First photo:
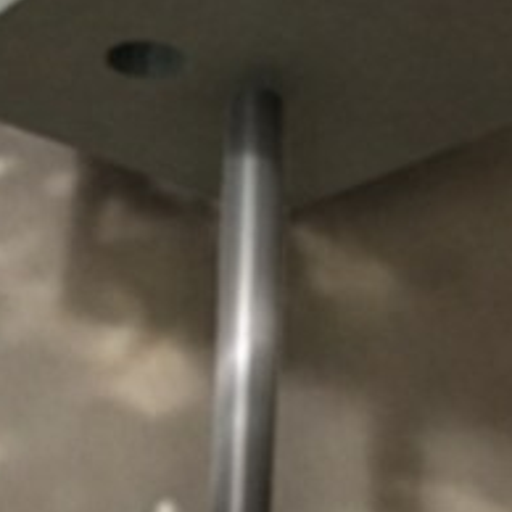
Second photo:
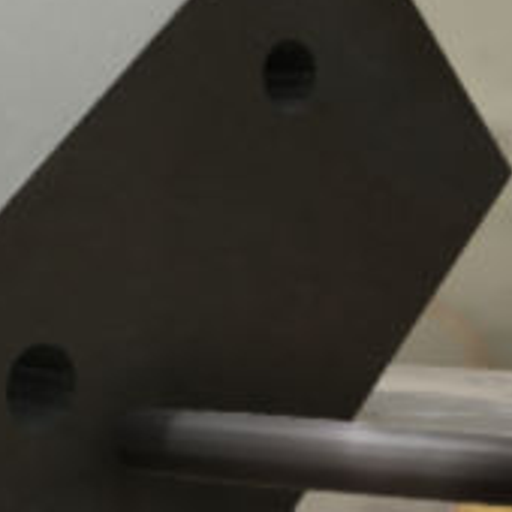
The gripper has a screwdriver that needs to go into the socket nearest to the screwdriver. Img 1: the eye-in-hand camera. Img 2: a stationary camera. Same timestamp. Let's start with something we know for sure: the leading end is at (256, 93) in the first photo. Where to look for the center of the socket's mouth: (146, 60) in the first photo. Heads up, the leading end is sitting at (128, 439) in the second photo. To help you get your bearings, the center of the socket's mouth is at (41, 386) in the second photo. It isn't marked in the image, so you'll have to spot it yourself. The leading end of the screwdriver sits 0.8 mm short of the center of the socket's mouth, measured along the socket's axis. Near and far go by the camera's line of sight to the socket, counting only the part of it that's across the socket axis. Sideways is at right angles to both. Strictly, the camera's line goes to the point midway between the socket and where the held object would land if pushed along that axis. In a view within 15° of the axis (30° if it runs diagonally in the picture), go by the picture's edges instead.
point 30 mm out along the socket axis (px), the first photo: (106, 437)
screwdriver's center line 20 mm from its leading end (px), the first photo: (251, 327)
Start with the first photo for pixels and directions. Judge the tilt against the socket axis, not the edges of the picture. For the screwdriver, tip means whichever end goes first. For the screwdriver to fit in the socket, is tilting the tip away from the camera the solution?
No
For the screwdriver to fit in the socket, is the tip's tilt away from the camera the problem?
Yes
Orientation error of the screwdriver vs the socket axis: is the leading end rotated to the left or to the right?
left
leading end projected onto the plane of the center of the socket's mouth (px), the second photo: (121, 437)
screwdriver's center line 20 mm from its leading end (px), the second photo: (331, 456)
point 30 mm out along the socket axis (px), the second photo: (337, 451)
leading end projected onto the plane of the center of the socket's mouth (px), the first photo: (257, 84)
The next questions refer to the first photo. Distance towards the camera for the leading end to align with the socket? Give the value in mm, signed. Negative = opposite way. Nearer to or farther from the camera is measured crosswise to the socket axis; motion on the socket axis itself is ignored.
+2.4
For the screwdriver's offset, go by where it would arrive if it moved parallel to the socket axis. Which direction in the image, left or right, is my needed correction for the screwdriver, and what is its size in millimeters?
Left, 8.7 mm
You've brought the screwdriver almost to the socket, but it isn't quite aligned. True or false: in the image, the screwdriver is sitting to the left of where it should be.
False
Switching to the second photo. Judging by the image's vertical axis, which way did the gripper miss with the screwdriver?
Down
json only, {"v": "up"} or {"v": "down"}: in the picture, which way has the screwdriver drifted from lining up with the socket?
{"v": "down"}
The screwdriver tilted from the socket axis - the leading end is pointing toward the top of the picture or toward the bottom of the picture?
down
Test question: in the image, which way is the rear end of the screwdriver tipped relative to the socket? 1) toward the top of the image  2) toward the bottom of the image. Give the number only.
1
